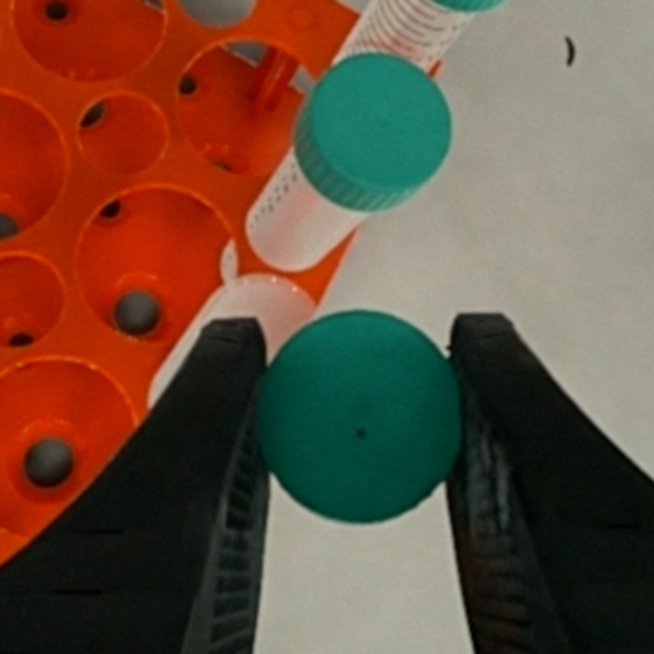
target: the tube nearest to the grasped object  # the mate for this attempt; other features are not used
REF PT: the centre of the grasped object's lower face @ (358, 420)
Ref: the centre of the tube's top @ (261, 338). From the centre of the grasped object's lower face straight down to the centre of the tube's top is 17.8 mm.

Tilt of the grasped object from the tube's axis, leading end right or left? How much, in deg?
14° right

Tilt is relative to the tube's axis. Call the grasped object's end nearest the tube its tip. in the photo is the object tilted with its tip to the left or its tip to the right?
right

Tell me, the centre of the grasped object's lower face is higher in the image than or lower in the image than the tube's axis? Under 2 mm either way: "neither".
Lower

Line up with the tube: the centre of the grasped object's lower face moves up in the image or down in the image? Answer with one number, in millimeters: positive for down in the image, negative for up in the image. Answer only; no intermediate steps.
-11

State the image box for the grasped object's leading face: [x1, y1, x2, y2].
[259, 322, 456, 526]

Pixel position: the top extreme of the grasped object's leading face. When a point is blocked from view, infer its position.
(358, 322)

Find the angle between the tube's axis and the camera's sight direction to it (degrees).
14

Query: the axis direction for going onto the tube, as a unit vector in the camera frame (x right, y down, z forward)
[-0.25, 0.34, 0.90]

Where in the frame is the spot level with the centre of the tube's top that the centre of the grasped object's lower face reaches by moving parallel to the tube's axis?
(320, 433)

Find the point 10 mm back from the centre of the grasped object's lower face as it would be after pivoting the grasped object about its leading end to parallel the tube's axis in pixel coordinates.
(384, 411)
